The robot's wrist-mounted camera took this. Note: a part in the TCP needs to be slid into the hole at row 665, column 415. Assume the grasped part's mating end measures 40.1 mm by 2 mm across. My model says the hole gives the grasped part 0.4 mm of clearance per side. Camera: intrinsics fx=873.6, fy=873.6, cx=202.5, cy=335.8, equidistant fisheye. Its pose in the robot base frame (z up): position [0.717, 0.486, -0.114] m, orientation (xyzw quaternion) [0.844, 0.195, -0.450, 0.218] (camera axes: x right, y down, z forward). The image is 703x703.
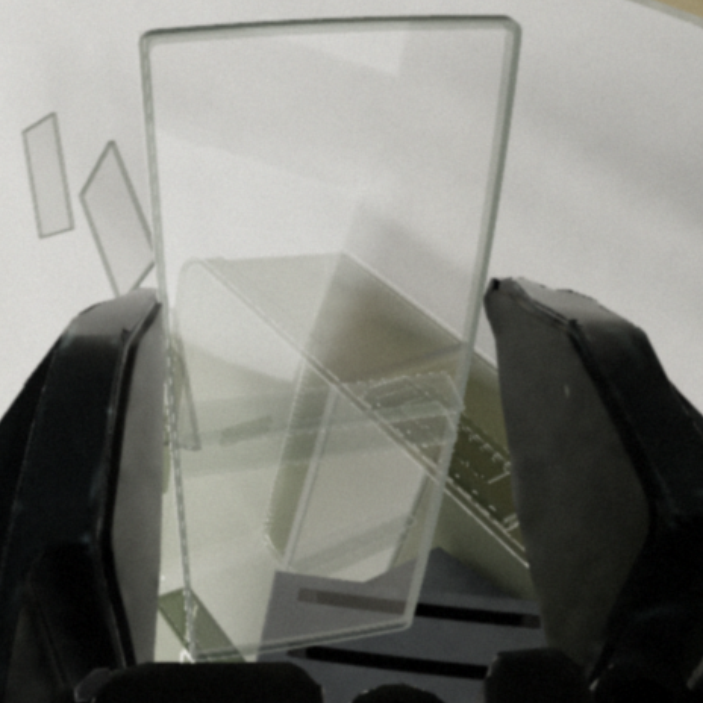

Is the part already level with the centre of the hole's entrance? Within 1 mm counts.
No
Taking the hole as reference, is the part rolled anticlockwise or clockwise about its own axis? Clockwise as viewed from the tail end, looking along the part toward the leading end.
Anticlockwise
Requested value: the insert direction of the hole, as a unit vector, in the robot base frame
[0.00, -0.98, -0.20]
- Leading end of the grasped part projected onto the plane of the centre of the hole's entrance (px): (300, 656)
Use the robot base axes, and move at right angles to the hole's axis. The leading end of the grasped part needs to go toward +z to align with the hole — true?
No
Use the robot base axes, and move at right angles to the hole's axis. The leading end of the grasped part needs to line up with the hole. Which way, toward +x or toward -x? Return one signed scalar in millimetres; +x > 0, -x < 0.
+13.9
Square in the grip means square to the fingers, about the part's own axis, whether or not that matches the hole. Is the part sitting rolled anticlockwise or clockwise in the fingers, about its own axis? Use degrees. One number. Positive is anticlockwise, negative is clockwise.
+10
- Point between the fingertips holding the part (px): (326, 293)
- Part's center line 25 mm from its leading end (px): (309, 559)
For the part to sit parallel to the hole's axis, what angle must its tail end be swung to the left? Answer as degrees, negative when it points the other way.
0
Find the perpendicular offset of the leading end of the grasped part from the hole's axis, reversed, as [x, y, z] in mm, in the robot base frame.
[13.9, 3.2, -15.9]
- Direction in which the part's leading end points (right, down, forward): [0.04, 0.79, 0.61]
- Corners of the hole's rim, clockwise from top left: (307, 645), (523, 669), (523, 683), (304, 658)
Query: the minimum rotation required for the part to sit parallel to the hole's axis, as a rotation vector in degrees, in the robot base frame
[1, 0, -1]
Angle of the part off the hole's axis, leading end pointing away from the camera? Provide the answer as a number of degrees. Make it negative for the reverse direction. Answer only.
-1
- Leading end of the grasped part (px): (301, 643)
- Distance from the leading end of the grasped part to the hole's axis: 21.3 mm
